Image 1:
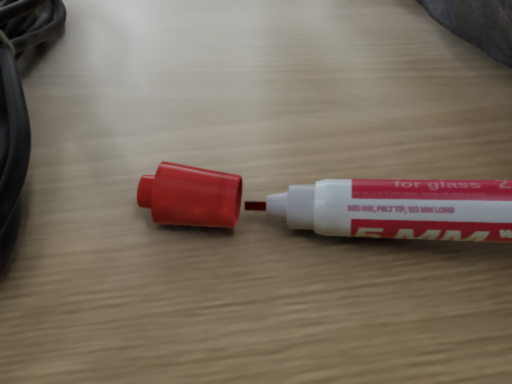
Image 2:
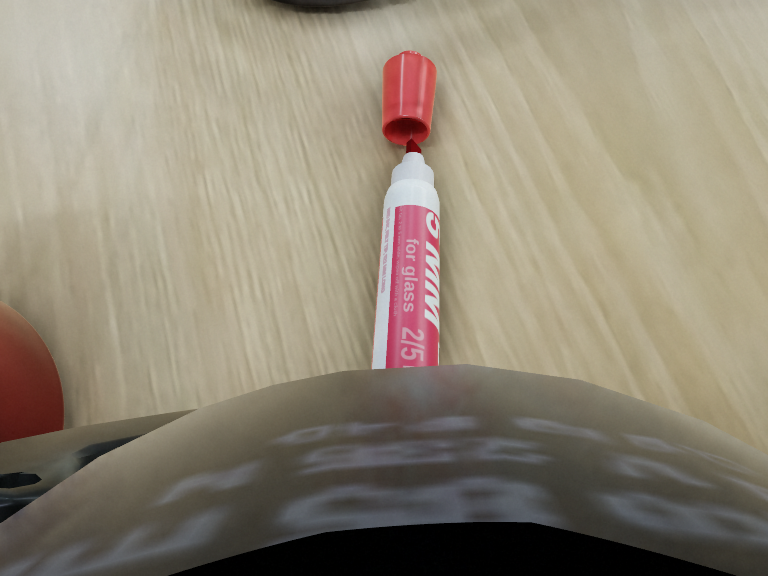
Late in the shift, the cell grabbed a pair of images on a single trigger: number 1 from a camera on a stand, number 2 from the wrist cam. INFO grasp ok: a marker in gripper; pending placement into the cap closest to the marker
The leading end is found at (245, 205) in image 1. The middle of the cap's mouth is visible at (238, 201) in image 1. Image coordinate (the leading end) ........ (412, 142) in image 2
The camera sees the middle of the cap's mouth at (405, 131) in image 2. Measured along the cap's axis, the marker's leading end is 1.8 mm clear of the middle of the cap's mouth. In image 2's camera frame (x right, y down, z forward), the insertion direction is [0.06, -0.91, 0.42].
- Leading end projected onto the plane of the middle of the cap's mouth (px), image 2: (412, 137)
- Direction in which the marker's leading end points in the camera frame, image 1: [-0.99, -0.02, 0.14]
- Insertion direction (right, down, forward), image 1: [-0.99, -0.11, 0.09]
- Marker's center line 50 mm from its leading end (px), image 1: (419, 209)
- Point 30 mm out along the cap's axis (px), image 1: (342, 213)
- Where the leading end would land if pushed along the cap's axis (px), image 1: (239, 205)
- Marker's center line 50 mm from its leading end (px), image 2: (406, 277)

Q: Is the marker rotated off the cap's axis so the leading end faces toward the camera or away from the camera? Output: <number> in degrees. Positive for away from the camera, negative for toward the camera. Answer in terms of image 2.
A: 6.2

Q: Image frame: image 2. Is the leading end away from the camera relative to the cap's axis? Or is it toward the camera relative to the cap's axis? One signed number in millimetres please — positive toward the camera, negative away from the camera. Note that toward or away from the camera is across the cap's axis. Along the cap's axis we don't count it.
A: -2.8
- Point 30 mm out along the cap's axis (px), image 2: (400, 214)
